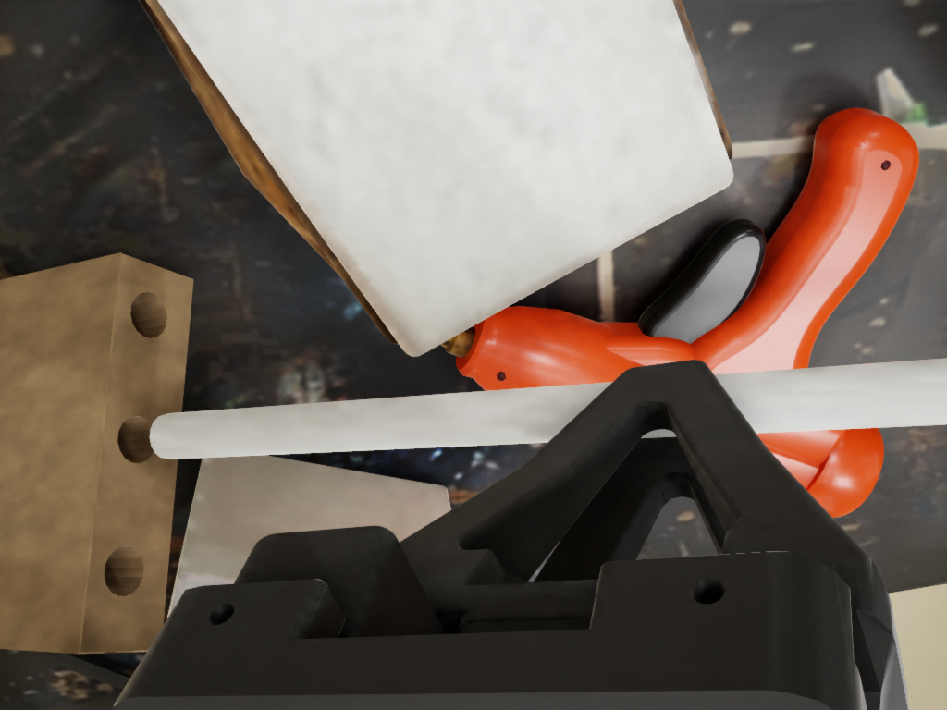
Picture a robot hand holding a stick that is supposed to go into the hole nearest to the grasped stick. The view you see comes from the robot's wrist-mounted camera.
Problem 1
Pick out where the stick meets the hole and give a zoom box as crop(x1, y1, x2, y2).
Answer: crop(50, 340, 290, 580)
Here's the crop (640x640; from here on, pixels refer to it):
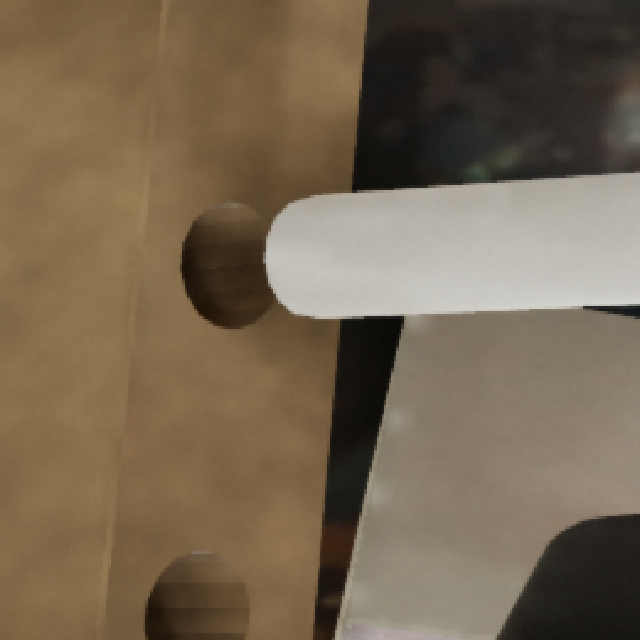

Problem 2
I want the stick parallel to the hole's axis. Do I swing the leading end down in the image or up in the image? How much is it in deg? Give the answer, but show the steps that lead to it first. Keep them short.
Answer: Leading end at (307, 257)
30 mm back along its center line: (590, 241)
If it were straight, that would be at (572, 233)
The difference has a component of 9.5 px down in the image
At about 12.58 px/mm, that's 9.5 / 12.58 = 0.8 mm
Its back end leans asin(0.8 / 30) = 2° that way, so its leading end points up in the image
So: 2° down

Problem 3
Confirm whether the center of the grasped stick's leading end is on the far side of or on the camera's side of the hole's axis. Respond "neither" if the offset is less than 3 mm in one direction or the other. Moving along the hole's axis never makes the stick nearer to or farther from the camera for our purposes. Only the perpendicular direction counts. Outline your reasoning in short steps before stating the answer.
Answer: Leading end at (307, 257), hole at (232, 265)
Gap along the axis ≈ 9.5 mm
Pushed straight in, it lands at (230, 264)
Its miss has a component of 1.6 px towards the camera
Scale that way ≈ 9.14 px/mm
Offset = 1.6 / 9.14 = 0.2 mm
So: neither

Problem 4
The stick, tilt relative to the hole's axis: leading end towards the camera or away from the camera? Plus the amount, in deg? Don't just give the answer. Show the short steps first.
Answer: Leading end at (307, 257)
30 mm back along its center line: (590, 241)
If it were straight, that would be at (572, 233)
The difference has a component of 18.2 px away from the camera
At about 8.59 px/mm, that's 18.2 / 8.59 = 2.1 mm
Its back end leans asin(2.1 / 30) = 4° that way, so its leading end points towards the camera
So: 4° towards
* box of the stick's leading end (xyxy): [263, 197, 349, 317]
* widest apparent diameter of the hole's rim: 129 px
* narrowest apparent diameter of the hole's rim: 100 px
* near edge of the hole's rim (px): (180, 270)
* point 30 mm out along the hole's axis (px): (485, 242)
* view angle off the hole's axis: 41°
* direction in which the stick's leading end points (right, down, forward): [-0.89, 0.08, 0.45]
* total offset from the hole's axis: 0.2 mm
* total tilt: 4°
